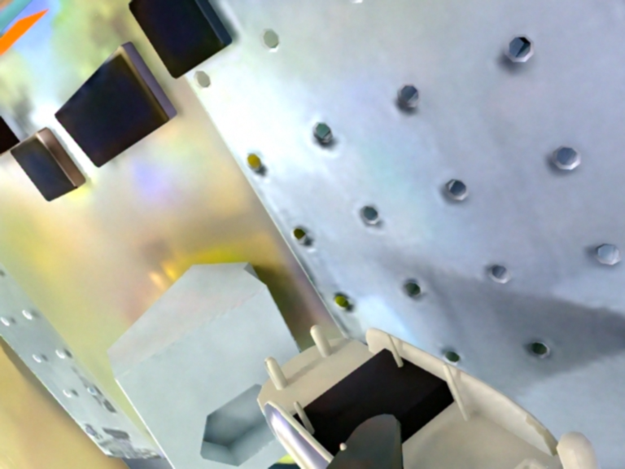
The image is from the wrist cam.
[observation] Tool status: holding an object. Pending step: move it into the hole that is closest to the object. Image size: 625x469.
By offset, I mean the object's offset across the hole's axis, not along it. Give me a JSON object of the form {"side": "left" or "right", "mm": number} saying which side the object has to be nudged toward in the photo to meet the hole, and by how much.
{"side": "left", "mm": 7.2}

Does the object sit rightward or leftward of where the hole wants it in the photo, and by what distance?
Rightward, 7.2 mm

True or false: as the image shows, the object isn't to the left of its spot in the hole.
True

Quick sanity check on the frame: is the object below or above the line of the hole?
Above

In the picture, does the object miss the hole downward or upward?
It misses upward in the picture.

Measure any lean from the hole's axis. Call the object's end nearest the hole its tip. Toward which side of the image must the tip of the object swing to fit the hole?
Right

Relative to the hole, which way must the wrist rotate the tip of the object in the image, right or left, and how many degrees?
Right, 3 degrees
